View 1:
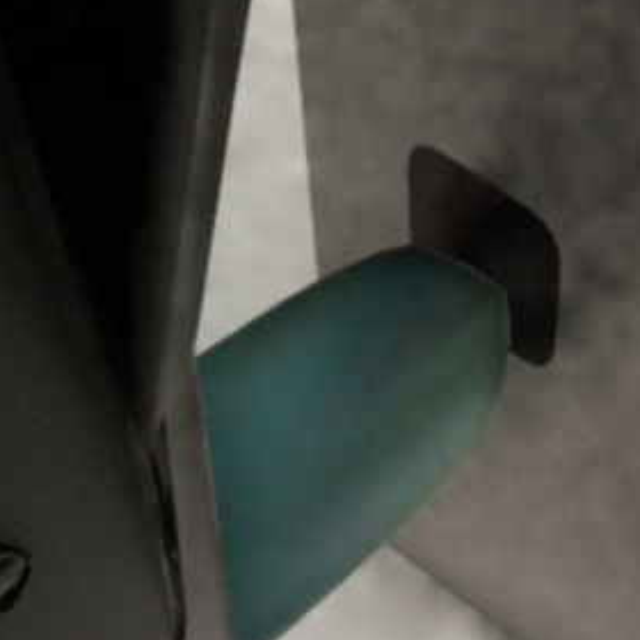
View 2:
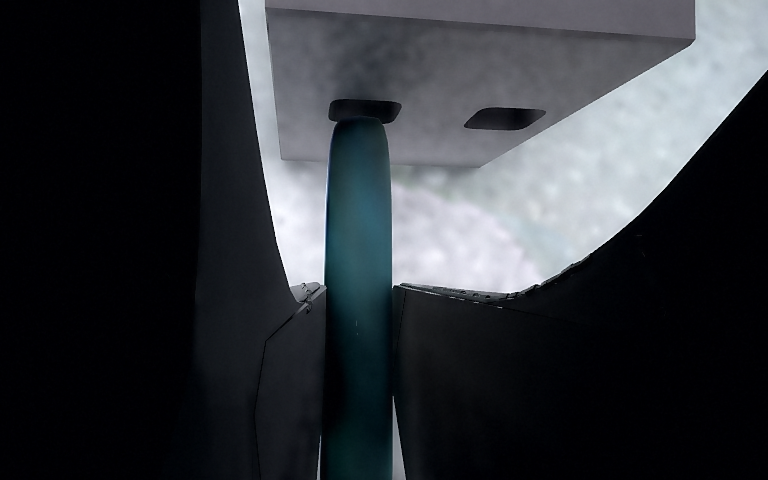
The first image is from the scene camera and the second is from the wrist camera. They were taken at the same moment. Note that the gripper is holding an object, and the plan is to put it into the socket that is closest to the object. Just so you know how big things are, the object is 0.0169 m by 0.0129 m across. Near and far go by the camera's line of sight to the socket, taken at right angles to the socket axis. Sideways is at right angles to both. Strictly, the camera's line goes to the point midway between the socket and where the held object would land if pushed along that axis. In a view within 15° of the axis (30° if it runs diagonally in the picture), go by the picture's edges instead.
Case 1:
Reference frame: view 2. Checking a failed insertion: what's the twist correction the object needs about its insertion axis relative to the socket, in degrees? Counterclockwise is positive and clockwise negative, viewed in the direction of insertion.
-7°
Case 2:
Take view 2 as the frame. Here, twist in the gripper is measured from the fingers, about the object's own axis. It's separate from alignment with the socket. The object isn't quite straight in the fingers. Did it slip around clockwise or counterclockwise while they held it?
It slipped around counterclockwise, 4 degrees.
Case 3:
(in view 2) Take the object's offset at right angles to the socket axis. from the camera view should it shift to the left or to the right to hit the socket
to the right
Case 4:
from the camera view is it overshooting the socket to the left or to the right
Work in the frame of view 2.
to the left
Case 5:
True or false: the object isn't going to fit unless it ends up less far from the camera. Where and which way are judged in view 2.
True
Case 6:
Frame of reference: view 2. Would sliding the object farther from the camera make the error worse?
Yes
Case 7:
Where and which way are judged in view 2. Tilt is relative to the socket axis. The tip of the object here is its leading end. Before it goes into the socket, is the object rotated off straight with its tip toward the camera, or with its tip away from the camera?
It's rotated with its tip away from the camera.
